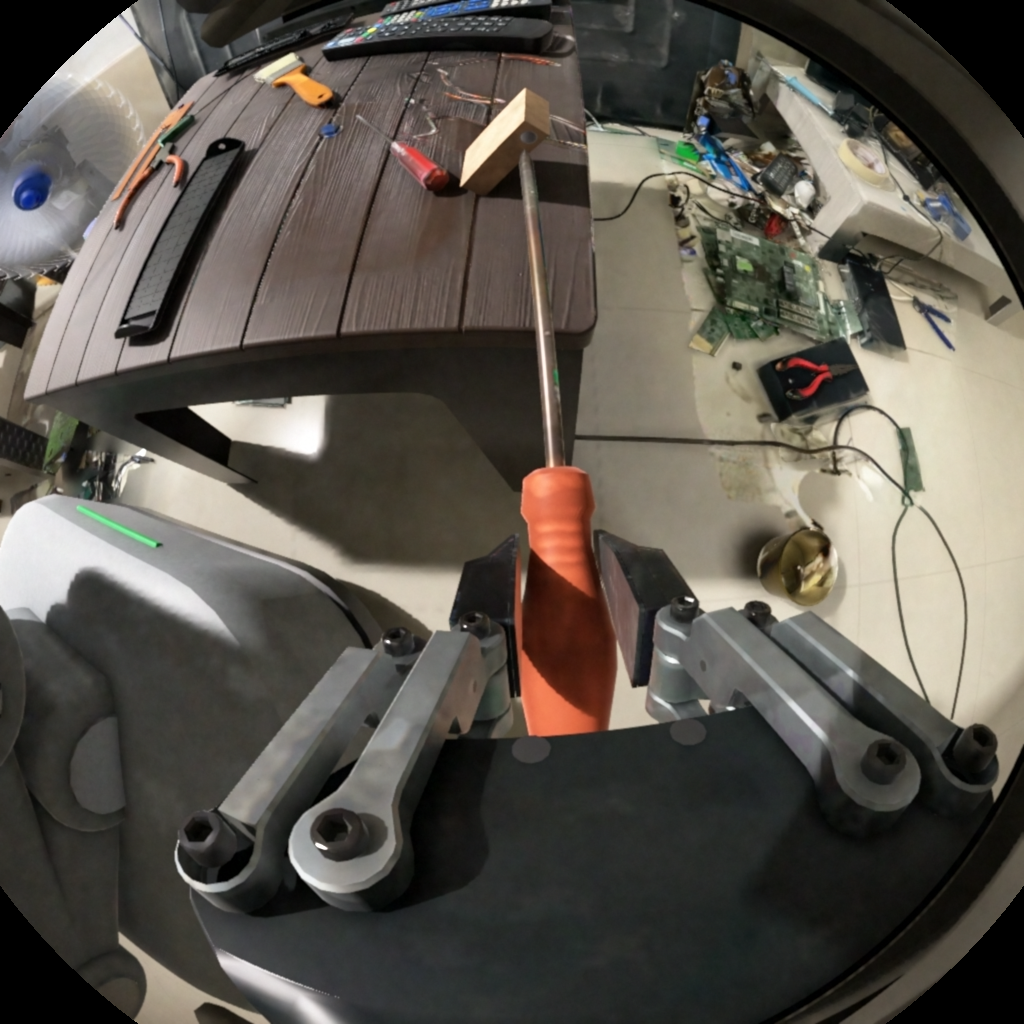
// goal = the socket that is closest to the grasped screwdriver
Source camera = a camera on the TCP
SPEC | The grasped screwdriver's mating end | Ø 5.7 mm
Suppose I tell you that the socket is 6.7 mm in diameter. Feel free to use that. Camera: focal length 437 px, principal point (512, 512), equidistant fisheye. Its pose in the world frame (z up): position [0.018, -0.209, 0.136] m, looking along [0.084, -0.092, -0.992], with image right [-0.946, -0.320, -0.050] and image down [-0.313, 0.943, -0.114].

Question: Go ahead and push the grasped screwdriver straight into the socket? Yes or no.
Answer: No. Swing the grasped screwdriver's rear end 6° left and 2° towards the camera, pivoting on its leading end. Move the grasped screwdriver 2 mm right and 1 mm towards the camera. Then guide it straight in.

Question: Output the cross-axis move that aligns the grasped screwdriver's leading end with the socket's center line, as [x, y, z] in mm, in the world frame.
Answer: [-1.5, -0.4, 0.5]

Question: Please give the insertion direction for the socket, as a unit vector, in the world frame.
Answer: [0.28, -0.96, 0.00]

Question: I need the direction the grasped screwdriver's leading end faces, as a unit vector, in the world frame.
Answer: [0.37, -0.93, 0.05]

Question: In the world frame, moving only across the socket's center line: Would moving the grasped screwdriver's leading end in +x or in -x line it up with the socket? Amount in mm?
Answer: 1 mm -x

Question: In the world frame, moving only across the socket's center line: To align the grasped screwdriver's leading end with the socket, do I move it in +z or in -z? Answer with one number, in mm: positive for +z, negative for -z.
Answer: 0
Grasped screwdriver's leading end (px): (524, 149)
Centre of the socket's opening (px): (528, 137)
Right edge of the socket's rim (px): (536, 137)
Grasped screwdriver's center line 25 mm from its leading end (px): (529, 185)
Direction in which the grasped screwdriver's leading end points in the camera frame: [-0.06, -1.00, 0.07]

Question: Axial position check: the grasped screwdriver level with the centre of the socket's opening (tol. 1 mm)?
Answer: No
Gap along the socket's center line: 10 mm
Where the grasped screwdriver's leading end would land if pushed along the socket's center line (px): (524, 138)
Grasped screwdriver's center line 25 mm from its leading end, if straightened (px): (523, 184)
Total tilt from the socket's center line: 6°
